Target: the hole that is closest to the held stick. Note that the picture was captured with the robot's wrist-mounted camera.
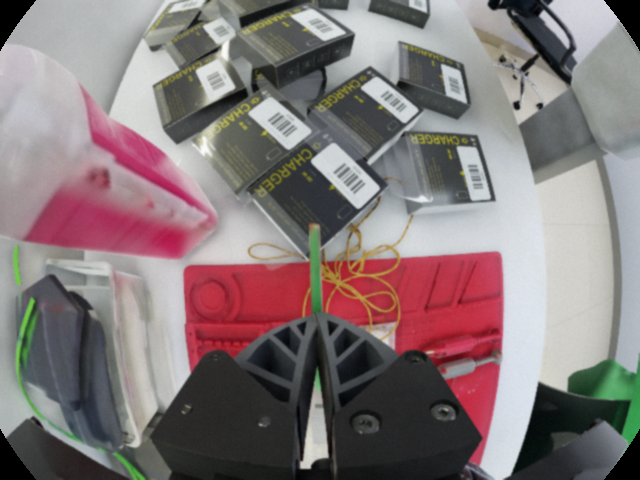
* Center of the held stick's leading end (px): [320, 390]
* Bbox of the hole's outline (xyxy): [314, 403, 326, 408]
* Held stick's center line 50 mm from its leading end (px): [318, 350]
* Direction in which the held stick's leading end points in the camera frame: [0.02, 0.86, 0.50]
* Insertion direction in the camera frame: [0.02, 0.91, 0.42]
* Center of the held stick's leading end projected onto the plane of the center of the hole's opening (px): [320, 395]
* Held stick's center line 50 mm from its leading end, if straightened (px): [318, 343]
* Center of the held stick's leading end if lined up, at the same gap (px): [320, 401]
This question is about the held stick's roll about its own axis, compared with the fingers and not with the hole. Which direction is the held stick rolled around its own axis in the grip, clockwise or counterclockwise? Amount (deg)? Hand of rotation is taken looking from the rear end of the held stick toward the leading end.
Can't tell exactly from this view: probably between 32° clockwise and 3° clockwise. I'd look again from closer, or from another side.
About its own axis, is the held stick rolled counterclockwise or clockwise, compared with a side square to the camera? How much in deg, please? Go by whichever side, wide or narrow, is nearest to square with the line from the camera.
Unclear from this view: somewhere between 39° clockwise and 11° clockwise. I'd look again from closer, or from another side.
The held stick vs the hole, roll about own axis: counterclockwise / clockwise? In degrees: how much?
Hard to tell from this view: somewhere between 29° clockwise and 1° clockwise. A closer look or another angle would help.
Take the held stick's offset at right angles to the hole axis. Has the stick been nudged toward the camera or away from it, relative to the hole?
Away from it
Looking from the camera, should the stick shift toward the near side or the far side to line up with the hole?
Near side
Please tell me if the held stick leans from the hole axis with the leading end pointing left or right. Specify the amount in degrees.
0°
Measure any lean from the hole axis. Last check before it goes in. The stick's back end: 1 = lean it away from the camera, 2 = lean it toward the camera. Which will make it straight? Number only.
1
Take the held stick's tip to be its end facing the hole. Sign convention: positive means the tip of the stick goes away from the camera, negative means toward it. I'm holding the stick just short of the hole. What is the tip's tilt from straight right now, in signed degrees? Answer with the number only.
5
